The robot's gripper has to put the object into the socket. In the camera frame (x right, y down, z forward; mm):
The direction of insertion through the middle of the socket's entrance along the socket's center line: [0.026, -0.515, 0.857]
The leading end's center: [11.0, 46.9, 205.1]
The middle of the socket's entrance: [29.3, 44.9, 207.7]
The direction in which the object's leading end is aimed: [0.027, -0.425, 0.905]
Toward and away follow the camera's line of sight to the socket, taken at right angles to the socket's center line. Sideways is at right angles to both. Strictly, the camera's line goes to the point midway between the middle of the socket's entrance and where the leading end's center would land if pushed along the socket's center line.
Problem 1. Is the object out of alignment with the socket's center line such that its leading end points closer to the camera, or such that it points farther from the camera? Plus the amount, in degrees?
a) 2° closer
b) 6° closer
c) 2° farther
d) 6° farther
d
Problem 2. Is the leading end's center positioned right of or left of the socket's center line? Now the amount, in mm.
18.1 mm left
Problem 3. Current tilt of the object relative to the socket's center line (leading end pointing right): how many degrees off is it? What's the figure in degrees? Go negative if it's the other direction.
-1
